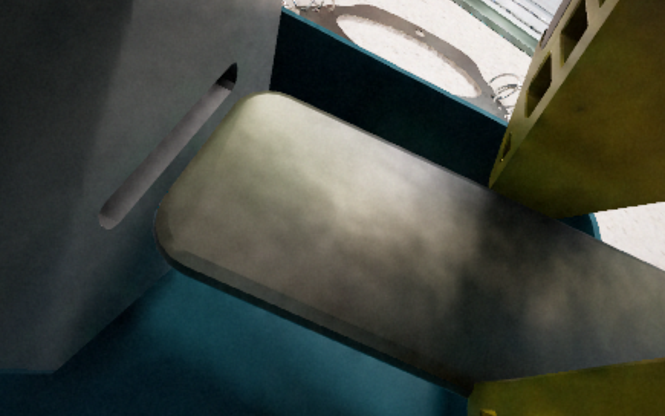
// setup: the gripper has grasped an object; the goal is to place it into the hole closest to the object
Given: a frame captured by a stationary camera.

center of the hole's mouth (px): [181, 135]
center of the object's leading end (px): [200, 151]
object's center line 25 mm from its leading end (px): [314, 203]
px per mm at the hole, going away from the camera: 2.0
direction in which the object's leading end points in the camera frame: [-0.91, -0.42, -0.04]
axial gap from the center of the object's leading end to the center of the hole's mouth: 6.6 mm
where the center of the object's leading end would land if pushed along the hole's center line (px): [169, 136]
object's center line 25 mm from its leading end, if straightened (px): [312, 206]
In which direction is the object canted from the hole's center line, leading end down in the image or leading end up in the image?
down
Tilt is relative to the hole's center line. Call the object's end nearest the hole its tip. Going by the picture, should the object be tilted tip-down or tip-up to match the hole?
tip-up
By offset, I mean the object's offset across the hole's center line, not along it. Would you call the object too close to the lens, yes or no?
Yes
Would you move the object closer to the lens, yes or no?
No
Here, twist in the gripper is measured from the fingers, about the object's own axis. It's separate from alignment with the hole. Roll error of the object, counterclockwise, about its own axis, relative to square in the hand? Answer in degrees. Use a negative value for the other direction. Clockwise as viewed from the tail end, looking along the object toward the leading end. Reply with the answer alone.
0
